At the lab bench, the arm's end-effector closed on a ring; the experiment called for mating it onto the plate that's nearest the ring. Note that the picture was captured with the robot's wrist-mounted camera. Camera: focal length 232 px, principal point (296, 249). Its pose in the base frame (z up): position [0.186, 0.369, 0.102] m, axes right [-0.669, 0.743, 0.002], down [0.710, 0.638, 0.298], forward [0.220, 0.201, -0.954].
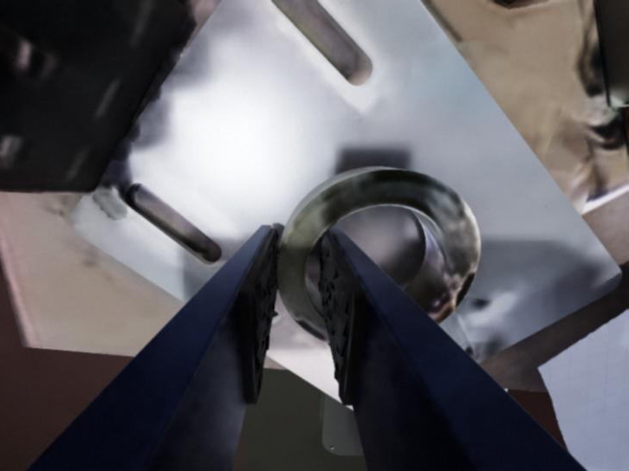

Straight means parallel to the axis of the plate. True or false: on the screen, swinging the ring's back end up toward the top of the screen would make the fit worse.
False

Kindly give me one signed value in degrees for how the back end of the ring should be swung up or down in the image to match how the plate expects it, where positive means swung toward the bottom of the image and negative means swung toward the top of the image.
-6°

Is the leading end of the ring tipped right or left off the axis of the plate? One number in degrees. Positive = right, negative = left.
0

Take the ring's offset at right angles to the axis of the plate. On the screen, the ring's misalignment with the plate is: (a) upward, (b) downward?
(b) downward

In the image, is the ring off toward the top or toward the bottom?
Bottom
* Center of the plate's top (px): (349, 246)

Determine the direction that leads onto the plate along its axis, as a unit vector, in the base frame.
[0.00, 0.00, -1.00]
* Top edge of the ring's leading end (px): (376, 166)
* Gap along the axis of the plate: 10 mm

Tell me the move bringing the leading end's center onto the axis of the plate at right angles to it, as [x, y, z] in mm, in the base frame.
[1.3, -3.8, 0.0]
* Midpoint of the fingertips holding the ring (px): (298, 259)
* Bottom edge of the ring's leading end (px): (356, 325)

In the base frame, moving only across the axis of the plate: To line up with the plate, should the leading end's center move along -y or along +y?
-y
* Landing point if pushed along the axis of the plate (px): (358, 249)
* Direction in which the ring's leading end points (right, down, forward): [0.00, -0.39, 0.92]
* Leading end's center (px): (364, 257)
